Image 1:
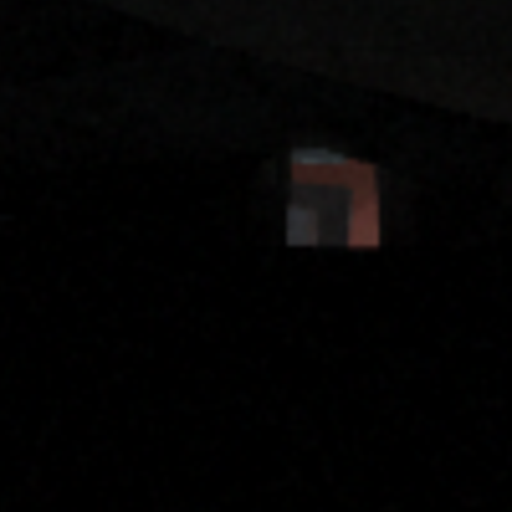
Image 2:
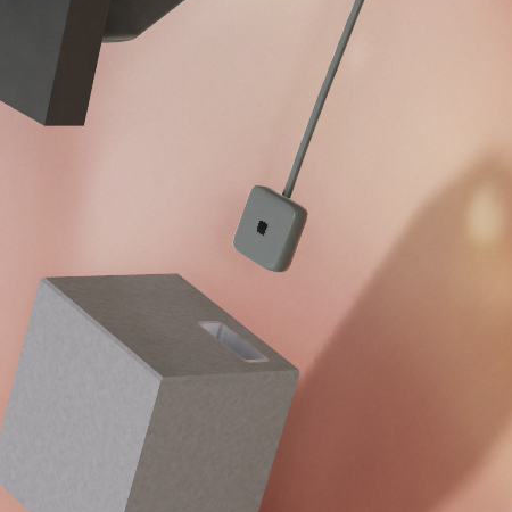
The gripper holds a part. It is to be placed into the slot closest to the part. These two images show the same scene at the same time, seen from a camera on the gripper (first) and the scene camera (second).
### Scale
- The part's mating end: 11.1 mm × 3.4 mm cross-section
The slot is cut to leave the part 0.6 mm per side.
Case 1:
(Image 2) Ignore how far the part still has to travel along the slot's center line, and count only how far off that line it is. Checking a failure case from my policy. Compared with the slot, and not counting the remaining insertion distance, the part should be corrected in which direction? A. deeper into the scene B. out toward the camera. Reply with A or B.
A
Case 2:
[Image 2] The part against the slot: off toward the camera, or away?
toward the camera
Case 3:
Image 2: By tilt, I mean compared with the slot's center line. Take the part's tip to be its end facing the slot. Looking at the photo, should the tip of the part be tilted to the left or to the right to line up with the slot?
To the right.
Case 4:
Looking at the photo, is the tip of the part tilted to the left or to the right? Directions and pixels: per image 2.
To the left.
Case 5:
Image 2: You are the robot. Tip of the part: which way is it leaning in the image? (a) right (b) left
b
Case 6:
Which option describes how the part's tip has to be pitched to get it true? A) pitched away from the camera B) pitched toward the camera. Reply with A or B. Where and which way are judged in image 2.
A
